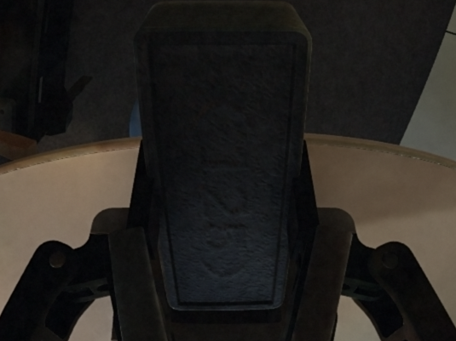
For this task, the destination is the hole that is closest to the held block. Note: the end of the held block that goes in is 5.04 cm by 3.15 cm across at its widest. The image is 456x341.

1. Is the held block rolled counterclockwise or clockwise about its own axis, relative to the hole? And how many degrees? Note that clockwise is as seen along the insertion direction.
clockwise, 1.1°
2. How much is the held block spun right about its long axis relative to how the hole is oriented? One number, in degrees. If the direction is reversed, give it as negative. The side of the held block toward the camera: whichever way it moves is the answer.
-1.1
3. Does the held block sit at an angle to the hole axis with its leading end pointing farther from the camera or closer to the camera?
closer
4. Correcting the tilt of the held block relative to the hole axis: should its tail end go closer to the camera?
yes
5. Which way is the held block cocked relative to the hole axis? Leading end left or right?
right
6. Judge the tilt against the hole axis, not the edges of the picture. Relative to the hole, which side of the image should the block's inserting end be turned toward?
Left
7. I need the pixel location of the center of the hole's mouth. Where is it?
(224, 291)
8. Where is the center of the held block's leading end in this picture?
(225, 284)
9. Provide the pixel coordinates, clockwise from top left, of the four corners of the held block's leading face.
(177, 260), (272, 259), (279, 309), (172, 311)
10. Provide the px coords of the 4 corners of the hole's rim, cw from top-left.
(170, 258), (275, 260), (282, 322), (168, 322)
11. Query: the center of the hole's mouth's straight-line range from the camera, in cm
21.0 cm
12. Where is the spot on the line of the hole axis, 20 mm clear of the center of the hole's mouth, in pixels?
(228, 275)
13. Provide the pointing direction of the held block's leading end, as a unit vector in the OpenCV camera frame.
[-0.02, 0.91, 0.42]
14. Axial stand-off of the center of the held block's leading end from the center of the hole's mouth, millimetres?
8 mm
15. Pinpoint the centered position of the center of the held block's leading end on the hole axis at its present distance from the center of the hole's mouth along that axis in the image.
(225, 285)
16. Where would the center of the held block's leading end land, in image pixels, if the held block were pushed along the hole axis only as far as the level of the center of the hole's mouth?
(224, 290)
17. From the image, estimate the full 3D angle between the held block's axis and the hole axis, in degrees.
16.7°
